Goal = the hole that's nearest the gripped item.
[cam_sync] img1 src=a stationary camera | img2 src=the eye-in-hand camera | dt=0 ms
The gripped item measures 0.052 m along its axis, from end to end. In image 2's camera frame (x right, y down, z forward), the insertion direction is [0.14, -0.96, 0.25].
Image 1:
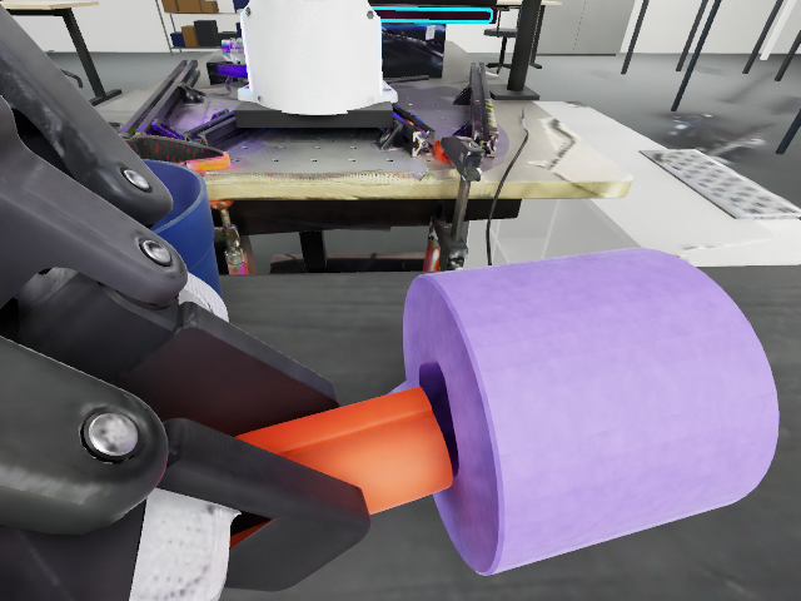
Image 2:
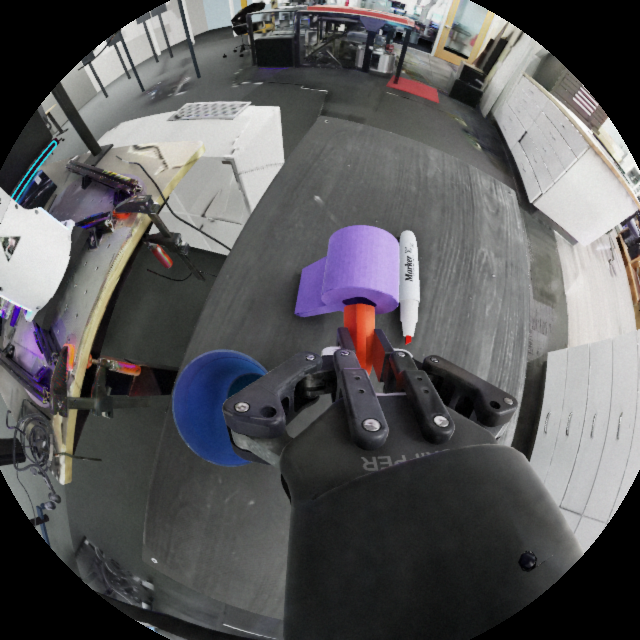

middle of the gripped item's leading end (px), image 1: (429, 431)
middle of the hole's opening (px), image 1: (436, 412)
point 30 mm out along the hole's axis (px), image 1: (283, 443)
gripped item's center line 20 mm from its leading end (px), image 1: (333, 460)
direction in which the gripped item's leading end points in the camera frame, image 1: [0.94, -0.19, 0.28]
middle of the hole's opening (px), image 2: (359, 303)
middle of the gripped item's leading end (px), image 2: (359, 307)
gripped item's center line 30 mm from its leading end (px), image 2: (359, 347)
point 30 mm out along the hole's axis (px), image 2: (355, 344)
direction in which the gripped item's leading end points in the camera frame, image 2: [0.04, -0.96, 0.26]
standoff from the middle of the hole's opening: 2 mm
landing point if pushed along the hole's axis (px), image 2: (359, 305)
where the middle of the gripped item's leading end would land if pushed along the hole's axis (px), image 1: (436, 430)
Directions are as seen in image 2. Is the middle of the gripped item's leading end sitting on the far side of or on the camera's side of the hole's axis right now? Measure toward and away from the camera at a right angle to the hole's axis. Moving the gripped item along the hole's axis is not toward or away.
far side
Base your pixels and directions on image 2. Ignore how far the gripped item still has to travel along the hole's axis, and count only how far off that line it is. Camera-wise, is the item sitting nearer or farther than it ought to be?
farther
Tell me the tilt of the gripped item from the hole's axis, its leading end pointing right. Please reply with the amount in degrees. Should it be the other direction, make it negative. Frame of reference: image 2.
-6
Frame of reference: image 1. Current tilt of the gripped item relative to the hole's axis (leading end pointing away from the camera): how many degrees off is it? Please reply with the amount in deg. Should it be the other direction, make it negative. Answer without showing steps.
+4
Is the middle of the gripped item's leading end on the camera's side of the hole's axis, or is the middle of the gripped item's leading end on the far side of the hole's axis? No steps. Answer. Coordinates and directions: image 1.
far side
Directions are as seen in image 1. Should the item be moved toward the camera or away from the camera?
toward the camera
